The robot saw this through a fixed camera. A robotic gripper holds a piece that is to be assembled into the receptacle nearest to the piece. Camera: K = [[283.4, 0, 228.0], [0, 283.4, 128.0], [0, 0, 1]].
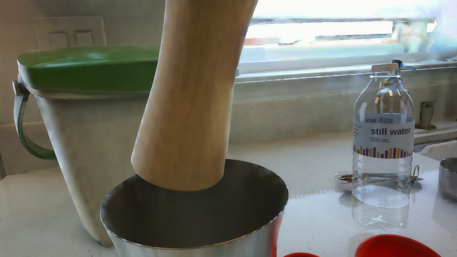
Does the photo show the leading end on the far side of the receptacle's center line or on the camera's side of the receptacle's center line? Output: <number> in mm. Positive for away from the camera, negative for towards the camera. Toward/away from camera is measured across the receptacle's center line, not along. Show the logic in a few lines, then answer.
Leading end at x=178, y=166, receptacle at x=197, y=191
Gap along the axis ≈ 9.3 mm
Pushed straight in, it lands at x=180, y=184
Its miss has a component of 9.0 px away from the camera
Scale that way ≈ 0.96 px/mm
Offset = 9.0 / 0.96 = 9.4 mm
Final answer: 9.4
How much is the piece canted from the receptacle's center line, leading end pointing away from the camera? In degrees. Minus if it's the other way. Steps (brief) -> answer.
If it were straight, the piece would be seen about 69° from end-on
It's seen about 60° from end-on
Its tail end leans 69 - 60 = 9° towards the camera, so its leading end points away from the camera
Final answer: 9
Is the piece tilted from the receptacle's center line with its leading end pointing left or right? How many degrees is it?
Left, 14 degrees
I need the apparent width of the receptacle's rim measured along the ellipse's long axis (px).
184 px
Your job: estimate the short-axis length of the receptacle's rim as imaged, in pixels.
87 px
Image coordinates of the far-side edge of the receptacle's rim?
x=192, y=161
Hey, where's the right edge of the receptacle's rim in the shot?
x=281, y=181
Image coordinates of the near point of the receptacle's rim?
x=206, y=248
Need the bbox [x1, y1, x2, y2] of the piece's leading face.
[131, 145, 222, 193]
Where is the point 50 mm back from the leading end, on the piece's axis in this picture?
x=198, y=59
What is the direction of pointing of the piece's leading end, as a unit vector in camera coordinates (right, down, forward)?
[-0.23, 0.91, 0.35]
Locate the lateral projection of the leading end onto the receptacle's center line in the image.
x=195, y=172
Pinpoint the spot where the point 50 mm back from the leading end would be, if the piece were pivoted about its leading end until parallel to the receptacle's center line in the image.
x=167, y=55
